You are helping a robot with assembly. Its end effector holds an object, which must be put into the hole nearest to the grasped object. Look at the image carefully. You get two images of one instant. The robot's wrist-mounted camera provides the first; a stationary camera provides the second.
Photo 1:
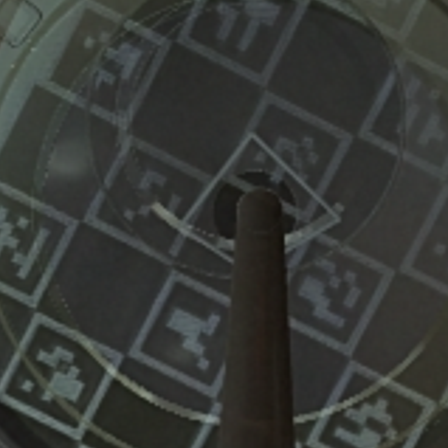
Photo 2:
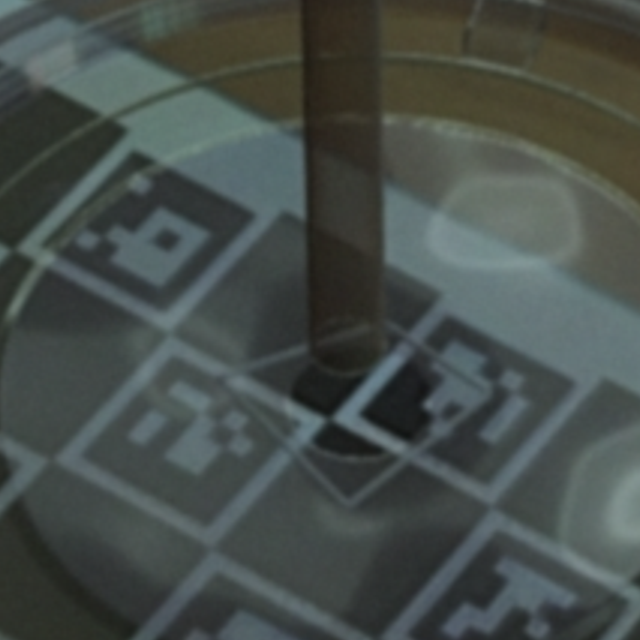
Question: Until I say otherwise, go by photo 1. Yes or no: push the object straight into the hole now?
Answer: Yes. It's lined up and straight, so push it straight in.
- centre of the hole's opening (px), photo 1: (262, 204)
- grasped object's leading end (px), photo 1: (260, 210)
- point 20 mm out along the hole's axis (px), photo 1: (261, 230)
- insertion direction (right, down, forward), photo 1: [-0.02, -0.15, 0.99]
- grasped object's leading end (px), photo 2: (347, 347)
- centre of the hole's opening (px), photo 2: (345, 406)
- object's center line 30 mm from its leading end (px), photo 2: (342, 75)
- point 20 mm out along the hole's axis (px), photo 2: (343, 235)
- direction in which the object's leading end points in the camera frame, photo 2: [-0.01, 0.69, 0.73]
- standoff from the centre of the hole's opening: 8 mm
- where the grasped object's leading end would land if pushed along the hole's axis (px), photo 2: (348, 411)
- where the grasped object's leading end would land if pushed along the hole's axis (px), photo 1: (260, 201)
